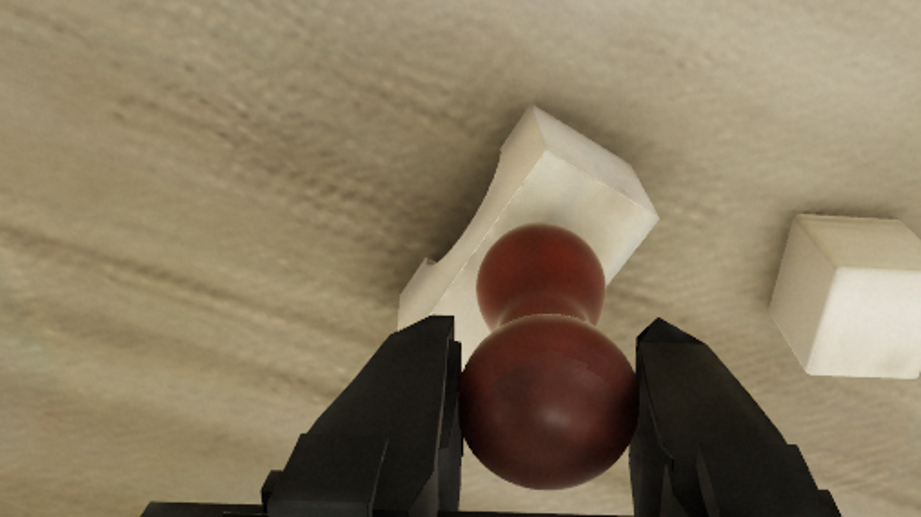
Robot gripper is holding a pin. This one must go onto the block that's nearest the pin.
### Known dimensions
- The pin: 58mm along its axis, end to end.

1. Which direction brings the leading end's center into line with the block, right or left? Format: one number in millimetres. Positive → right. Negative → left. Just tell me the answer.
-4.2

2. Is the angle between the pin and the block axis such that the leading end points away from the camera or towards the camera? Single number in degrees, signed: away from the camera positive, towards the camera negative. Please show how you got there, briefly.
If it were straight, the pin would be seen about 30° from end-on
It's seen about 25° from end-on
Its rear end leans 30 - 25 = 5° towards the camera, so its leading end points away from the camera
Final answer: 5

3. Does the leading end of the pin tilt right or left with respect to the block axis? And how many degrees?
Right, 4 deg

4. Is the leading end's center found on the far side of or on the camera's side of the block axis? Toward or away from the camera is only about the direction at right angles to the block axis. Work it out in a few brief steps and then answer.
Leading end at (540, 273), block at (523, 294)
Gap along the axis ≈ 7.5 mm
Pushed straight on, it lands at (536, 256)
Its miss has a component of 35.3 px towards the camera
Scale that way ≈ 4.06 px/mm
Offset = 35.3 / 4.06 = 8.7 mm
Final answer: Camera's side

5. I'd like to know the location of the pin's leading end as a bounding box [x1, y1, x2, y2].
[482, 219, 597, 324]

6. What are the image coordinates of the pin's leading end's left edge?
(483, 283)

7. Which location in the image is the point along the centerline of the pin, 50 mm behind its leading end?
(548, 412)

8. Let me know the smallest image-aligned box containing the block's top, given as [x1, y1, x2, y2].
[393, 149, 661, 418]

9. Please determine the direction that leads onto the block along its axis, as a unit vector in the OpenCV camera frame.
[-0.08, -0.45, 0.89]

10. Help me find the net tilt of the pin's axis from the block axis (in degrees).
7 deg

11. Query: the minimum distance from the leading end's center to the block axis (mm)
9.7 mm
